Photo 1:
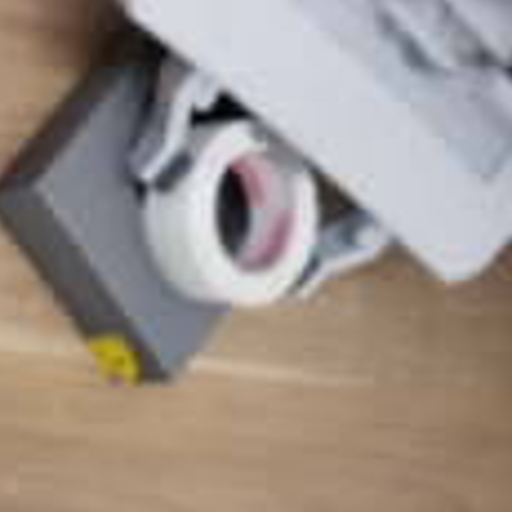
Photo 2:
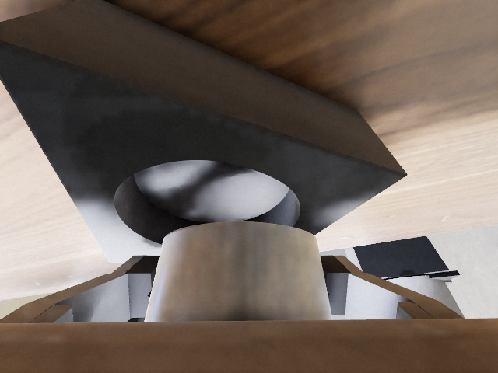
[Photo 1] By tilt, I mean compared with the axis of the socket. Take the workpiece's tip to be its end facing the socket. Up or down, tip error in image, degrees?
Up 5.1°
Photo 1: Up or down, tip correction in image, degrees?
Down 5.1°
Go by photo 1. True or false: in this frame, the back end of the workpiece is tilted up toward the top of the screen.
False
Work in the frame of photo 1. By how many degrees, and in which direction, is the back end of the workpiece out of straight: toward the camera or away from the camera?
5.3°, toward the camera
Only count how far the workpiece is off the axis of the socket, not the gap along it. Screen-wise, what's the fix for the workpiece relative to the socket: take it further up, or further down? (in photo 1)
Take it further up on the screen.
